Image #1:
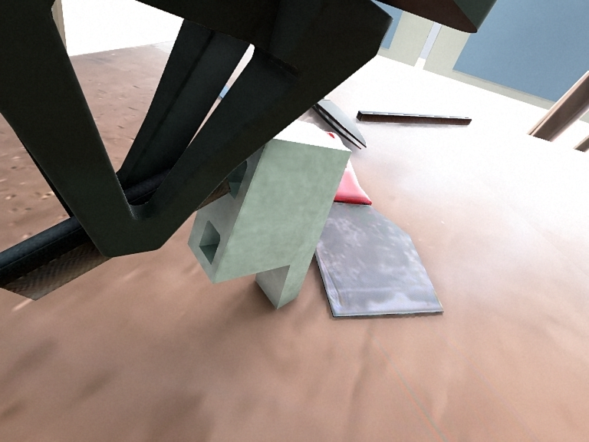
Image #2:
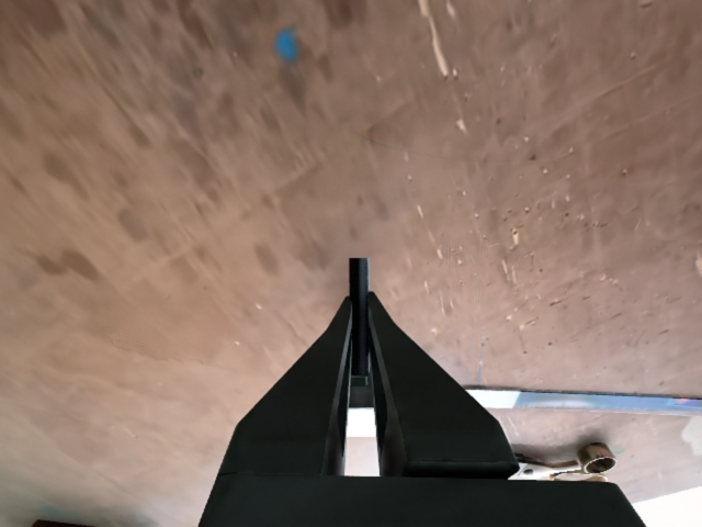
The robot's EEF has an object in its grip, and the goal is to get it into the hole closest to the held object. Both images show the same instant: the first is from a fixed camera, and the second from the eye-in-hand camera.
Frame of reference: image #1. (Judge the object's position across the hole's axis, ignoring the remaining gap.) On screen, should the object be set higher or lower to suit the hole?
lower

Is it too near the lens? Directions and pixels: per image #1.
No

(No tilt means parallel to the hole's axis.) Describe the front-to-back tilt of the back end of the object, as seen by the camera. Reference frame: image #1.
Leaning away from the camera

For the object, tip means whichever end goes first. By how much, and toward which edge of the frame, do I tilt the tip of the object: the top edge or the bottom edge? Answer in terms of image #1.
30° toward the bottom edge

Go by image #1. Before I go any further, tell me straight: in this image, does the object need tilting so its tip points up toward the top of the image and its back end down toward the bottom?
No
